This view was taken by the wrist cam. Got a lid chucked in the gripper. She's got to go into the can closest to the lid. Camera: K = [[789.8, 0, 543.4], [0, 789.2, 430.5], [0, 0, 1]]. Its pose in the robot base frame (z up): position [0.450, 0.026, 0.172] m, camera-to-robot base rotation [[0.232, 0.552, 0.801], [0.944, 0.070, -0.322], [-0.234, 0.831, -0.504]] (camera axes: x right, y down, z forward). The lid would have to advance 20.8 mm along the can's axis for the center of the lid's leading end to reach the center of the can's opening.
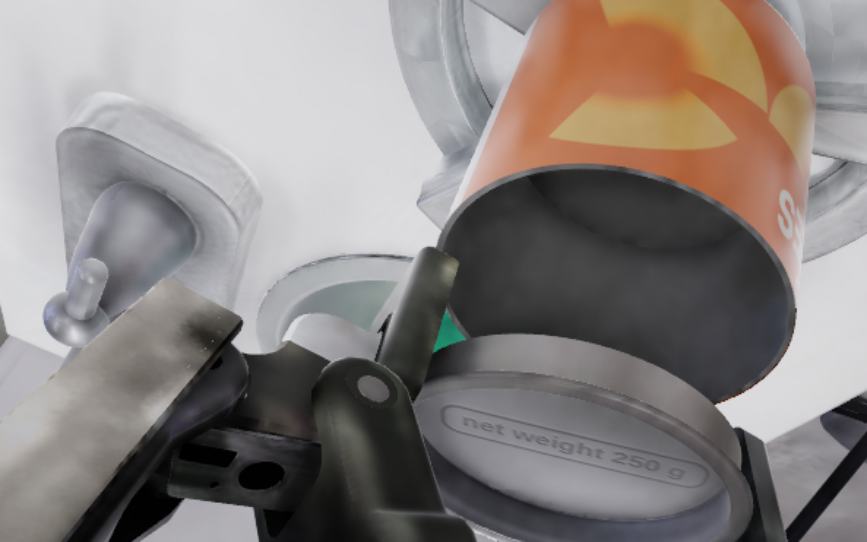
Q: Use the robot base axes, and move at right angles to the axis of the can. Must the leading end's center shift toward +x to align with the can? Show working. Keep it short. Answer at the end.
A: Move to the right ≈ 0.8 mm, along [0.33, 0.94, 0.00]
Move further from the camera ≈ -12.8 mm, along [0.94, -0.33, 0.00]
x: 0.8 × 0.33 + -12.8 × 0.94 = -11.8 mm
So: no
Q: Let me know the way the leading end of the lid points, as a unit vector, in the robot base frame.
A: [-0.02, 0.00, -1.00]
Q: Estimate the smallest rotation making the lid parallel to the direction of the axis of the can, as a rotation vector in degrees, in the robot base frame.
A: [0, -1, 0]
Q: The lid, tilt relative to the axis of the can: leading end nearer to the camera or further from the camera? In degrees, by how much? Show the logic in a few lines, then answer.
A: Leading end at (569, 441)
10 mm back along its center line: (556, 489)
If it were straight, that would be at (556, 489)
The difference has a component of 0.4 px further from the camera
At about 2.57 px/mm, that's 0.4 / 2.57 = 0.2 mm
Its tail end leans asin(0.2 / 10) = 1° that way, so its leading end points nearer to the camera
So: 1° nearer
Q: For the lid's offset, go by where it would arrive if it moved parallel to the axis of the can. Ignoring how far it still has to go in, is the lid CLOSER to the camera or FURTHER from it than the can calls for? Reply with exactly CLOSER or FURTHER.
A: FURTHER
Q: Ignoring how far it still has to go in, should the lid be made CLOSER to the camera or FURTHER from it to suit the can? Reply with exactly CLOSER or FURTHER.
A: CLOSER
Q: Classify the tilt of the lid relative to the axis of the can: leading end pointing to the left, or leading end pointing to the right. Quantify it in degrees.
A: 0°
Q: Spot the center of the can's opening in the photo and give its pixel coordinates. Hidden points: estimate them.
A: (607, 310)
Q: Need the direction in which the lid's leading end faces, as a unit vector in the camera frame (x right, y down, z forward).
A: [0.23, -0.84, 0.49]
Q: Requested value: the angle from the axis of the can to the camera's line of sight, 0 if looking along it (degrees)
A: 50
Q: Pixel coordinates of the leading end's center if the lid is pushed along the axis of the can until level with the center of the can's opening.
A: (592, 350)
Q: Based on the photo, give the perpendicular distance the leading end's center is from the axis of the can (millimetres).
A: 12.8
